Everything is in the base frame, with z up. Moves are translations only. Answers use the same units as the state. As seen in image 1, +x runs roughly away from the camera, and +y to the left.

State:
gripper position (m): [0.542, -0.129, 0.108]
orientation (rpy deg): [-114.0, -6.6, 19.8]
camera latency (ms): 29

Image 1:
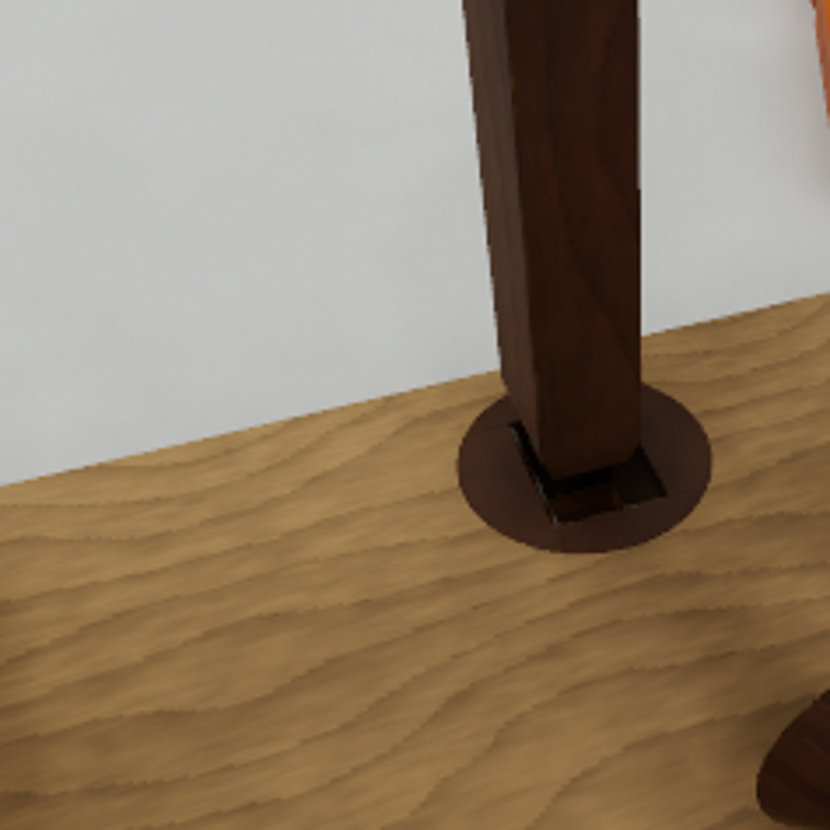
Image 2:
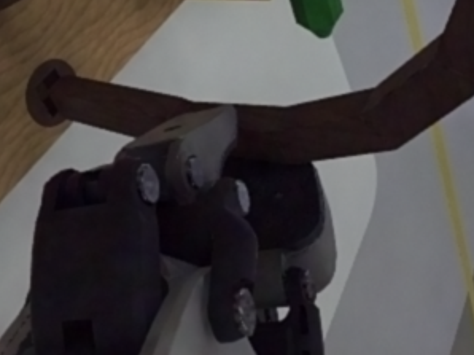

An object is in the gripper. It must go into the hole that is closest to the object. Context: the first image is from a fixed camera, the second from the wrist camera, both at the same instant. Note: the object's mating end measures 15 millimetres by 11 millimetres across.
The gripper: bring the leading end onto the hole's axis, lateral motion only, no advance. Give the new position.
[0.541, -0.130, 0.108]

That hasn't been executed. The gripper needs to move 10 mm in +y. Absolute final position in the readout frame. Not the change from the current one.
[0.542, -0.119, 0.108]
